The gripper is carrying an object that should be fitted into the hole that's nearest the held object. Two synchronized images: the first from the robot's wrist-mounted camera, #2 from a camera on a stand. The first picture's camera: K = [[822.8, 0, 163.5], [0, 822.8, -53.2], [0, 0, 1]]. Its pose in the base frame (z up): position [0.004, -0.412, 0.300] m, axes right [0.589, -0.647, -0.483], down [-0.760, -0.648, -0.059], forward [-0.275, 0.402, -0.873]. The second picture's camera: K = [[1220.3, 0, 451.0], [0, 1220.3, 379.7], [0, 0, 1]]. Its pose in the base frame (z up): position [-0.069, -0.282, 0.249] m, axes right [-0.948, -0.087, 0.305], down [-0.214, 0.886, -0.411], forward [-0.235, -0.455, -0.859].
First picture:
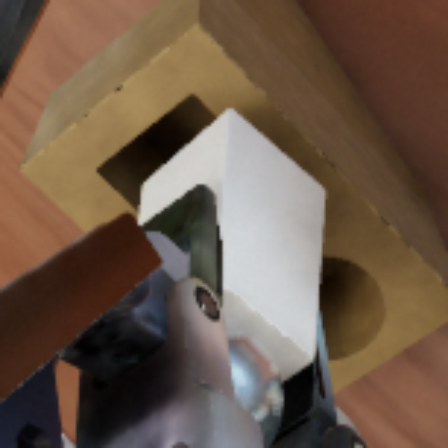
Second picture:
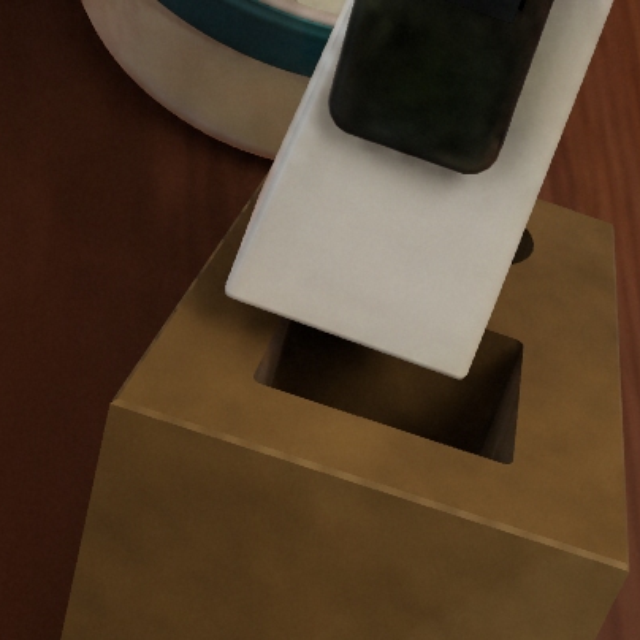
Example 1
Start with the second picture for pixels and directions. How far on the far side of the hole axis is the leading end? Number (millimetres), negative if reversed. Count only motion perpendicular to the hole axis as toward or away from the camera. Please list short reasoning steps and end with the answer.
The second picture: leading end at [355, 284], hole at [400, 359]
The first picture: leading end at [232, 186], hole at [187, 176]
Let g be the gap along the axis, d the offset away from the second picture's camera, and s the offset to the right in the second picture
s ≈ -9.9 mm
In the second picture it looks 8.5 mm out along the axis: 0.87 g + 0.49 d + 0.02 s = 8.5
In the first picture it looks 12.3 mm across the axis (right is positive): 0.72 d - 0.69 s = 12.3
Solving: g = 5.7 mm, d = 7.6 mm
Answer: 7.6

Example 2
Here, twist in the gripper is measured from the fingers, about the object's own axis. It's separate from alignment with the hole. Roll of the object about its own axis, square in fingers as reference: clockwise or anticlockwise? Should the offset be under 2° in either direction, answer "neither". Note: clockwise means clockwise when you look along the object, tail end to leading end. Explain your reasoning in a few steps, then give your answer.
Across its leading end, its midline runs from [241, 242] to [464, 324]
Square in the fingers, that would run from [243, 237] to [464, 329]
So it's rolled about 5° anticlockwise
Answer: Anticlockwise

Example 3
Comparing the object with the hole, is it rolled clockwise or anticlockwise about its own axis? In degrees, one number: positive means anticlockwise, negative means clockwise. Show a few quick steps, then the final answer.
Across its leading end, its midline runs from [241, 242] to [464, 324]
Matched to the hole, that would run from [243, 237] to [464, 329]
So it's rolled about 5° anticlockwise
Answer: 5

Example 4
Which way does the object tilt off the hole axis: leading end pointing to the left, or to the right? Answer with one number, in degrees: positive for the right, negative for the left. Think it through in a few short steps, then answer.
Leading end at [355, 284]
10 mm back along its center line: [378, 227]
If it were straight, that would be at [373, 225]
The difference has a component of 5.4 px to the right
At about 6.88 px/mm, that's 5.4 / 6.88 = 0.8 mm
Its tail end leans asin(0.8 / 10) = 5° that way, so its leading end points to the left
Answer: -5
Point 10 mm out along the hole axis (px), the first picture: [186, 197]
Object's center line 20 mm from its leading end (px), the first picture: [228, 235]
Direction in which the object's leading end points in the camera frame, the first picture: [0.13, -0.34, 0.93]
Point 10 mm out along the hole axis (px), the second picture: [420, 302]
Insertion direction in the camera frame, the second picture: [-0.31, 0.82, 0.49]
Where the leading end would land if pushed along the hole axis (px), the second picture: [345, 315]
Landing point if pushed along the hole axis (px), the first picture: [232, 174]
